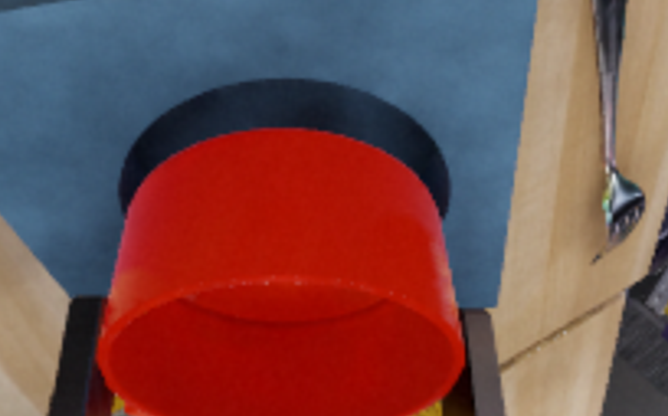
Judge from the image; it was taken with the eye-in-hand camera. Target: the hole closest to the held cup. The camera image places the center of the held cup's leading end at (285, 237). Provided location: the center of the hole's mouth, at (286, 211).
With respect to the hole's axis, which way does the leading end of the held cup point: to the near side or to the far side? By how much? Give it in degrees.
1° to the near side

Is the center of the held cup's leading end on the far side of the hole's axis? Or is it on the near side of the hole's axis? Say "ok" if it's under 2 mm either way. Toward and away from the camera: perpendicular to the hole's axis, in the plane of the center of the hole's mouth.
Far side

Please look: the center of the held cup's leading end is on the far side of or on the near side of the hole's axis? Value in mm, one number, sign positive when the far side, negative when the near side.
4.0

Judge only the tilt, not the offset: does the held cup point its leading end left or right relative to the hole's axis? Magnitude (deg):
1° right

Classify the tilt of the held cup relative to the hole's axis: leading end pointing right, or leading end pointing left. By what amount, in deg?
1° right
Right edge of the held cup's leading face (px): (436, 237)
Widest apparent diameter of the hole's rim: 331 px
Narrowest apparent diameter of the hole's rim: 221 px
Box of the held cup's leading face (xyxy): [129, 123, 437, 315]
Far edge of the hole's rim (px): (288, 300)
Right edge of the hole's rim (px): (447, 209)
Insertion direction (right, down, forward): [-0.04, -0.83, 0.56]
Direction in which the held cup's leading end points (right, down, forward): [-0.02, -0.84, 0.55]
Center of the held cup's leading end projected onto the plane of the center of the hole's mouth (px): (284, 222)
